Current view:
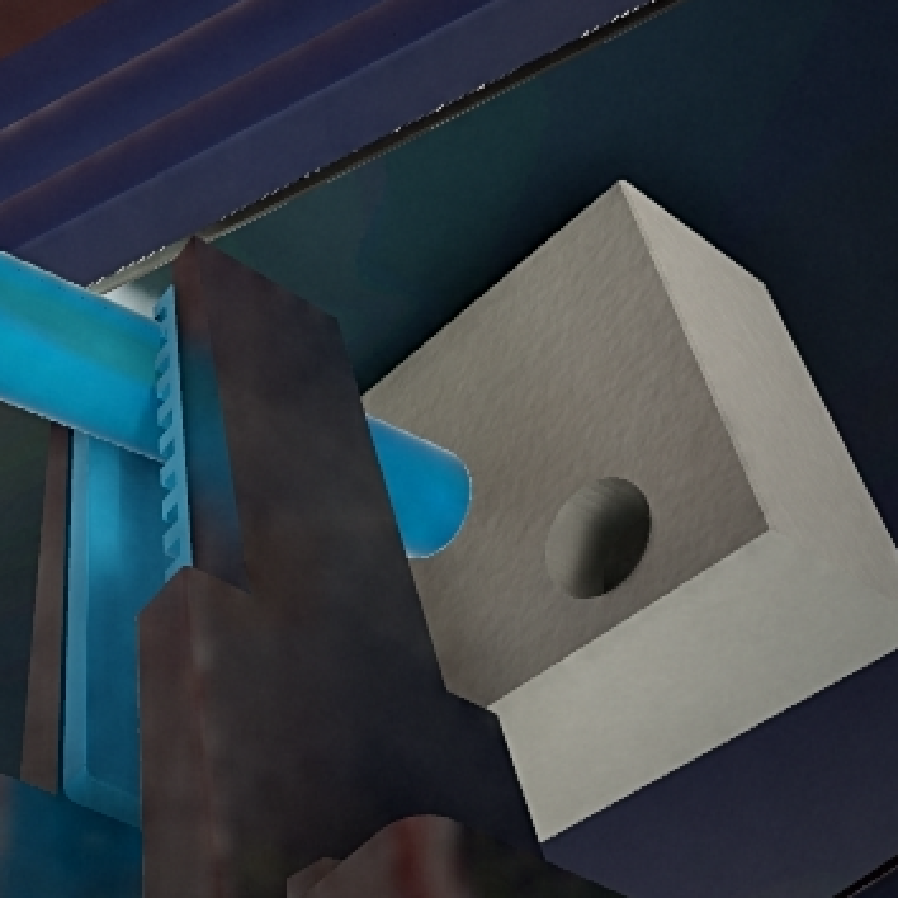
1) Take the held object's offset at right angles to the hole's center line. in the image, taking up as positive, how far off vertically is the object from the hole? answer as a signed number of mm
-5.3 mm

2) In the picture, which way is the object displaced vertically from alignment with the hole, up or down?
Down

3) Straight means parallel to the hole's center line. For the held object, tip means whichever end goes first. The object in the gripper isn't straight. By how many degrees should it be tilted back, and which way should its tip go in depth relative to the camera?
2.6°, tip toward the camera

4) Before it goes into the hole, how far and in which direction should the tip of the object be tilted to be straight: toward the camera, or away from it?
2.6° toward the camera

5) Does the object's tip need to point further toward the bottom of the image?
Yes

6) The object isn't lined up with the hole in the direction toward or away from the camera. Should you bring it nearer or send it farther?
Nearer

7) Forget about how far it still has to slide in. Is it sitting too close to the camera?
No
